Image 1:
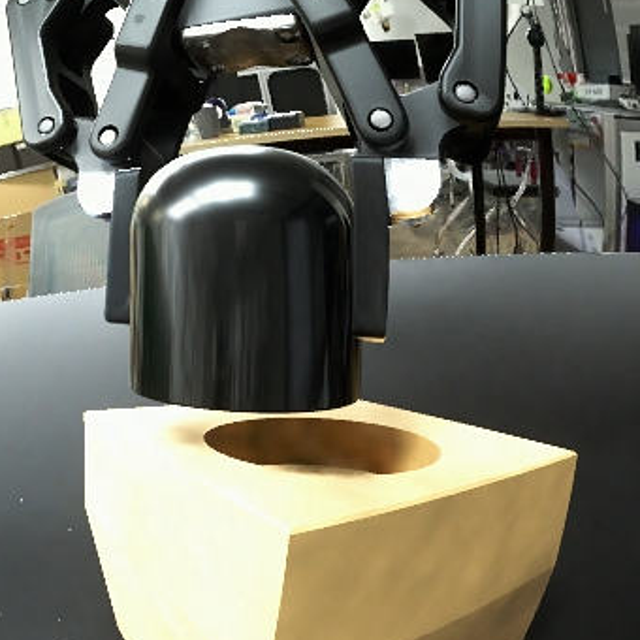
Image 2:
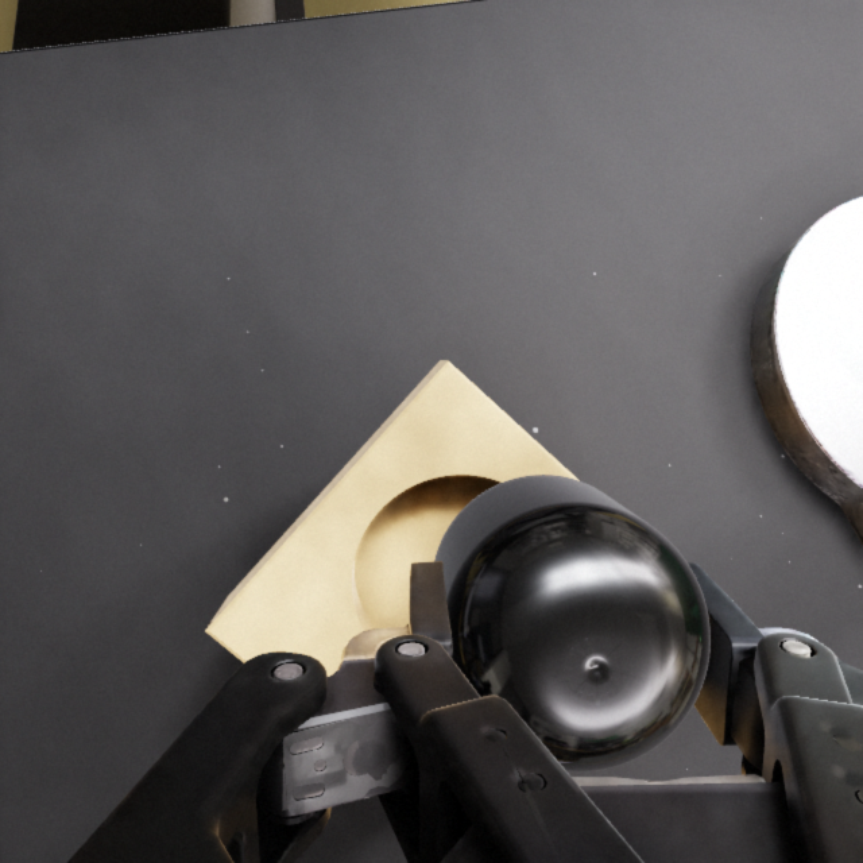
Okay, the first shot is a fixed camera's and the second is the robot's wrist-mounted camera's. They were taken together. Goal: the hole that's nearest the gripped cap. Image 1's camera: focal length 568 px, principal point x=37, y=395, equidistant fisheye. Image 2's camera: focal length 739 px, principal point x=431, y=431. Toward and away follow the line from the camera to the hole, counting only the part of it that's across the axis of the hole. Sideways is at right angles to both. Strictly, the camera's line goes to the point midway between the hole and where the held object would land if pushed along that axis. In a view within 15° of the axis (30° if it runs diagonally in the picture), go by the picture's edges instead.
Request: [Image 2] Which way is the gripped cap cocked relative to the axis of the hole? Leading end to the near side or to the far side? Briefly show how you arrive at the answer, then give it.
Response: If it were straight, the gripped cap would be seen about 21° from end-on
It's seen about 19° from end-on
Its back end leans 21 - 19 = 2° to the near side, so its leading end points to the far side
Answer: far side
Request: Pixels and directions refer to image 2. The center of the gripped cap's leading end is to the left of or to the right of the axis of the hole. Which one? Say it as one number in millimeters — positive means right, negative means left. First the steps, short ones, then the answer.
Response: Leading end at x=541, y=583, hole at x=460, y=581
Gap along the axis ≈ 10.9 mm
Pushed straight in, it lands at x=532, y=570
Its miss has a component of 70.0 px right
Scale that way ≈ 3.91 px/mm
Offset = 70.0 / 3.91 = 17.9 mm
Answer: 17.9
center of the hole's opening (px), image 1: x=323, y=440
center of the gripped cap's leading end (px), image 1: x=244, y=388
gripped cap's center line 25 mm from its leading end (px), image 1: x=246, y=276
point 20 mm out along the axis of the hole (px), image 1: x=327, y=350
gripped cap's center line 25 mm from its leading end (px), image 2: x=563, y=617
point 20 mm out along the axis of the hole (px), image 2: x=468, y=608
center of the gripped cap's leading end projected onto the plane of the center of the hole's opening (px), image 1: x=242, y=435
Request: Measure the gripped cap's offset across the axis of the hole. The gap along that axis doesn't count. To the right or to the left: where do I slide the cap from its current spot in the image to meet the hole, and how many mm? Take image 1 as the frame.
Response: To the right, 18.8 mm
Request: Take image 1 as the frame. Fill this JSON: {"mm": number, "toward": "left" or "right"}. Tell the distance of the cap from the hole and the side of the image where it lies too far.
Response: {"mm": 18.8, "toward": "left"}
